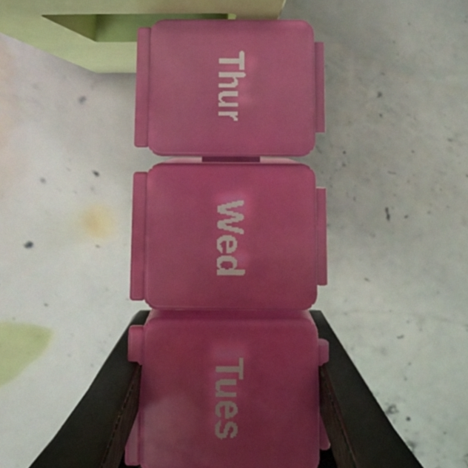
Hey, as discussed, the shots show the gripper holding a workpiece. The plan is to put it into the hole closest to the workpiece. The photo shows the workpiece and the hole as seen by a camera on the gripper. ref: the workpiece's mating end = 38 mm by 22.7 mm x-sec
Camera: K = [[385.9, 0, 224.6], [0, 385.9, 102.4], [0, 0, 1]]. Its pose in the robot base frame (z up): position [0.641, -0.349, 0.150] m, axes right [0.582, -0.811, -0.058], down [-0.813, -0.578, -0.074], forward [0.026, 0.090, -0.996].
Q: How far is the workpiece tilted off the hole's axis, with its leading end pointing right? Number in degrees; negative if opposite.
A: 0.3
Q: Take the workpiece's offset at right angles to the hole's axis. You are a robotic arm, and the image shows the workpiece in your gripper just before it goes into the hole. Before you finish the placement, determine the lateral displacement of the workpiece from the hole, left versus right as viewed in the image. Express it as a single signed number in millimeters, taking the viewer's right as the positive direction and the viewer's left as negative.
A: +18.5 mm
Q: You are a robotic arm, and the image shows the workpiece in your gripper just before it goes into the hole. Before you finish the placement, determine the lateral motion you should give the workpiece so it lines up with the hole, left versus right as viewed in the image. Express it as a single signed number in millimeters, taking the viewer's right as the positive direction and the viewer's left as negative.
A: -18.5 mm
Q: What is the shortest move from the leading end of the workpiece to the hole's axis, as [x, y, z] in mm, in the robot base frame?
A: [-10.7, 14.9, 2.3]
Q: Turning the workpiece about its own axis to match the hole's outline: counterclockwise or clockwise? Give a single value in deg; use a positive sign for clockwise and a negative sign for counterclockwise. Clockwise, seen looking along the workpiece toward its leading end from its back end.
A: -1.4
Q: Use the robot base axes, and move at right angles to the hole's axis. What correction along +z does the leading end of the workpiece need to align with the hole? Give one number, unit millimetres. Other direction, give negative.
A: 2.3
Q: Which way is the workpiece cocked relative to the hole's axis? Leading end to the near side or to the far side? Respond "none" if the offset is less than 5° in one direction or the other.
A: none
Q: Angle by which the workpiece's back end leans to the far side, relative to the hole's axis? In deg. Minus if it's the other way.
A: -1.1
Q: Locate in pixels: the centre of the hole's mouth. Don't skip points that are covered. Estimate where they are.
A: (150, 29)
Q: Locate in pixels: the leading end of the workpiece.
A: (231, 33)
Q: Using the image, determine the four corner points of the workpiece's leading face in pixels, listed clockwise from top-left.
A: (151, 17), (313, 18), (293, 45), (168, 45)
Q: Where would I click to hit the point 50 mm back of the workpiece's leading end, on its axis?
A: (231, 258)
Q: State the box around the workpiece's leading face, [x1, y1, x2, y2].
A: [151, 17, 313, 45]
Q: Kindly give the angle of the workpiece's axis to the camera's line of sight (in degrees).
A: 74.4°
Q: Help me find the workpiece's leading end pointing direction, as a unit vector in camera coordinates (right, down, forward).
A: [0.00, -1.00, 0.09]
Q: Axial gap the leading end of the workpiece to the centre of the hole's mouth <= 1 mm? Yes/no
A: yes
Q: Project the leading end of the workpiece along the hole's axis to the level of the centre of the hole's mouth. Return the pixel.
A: (231, 31)
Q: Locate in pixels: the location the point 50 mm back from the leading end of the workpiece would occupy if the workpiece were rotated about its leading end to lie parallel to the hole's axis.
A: (231, 256)
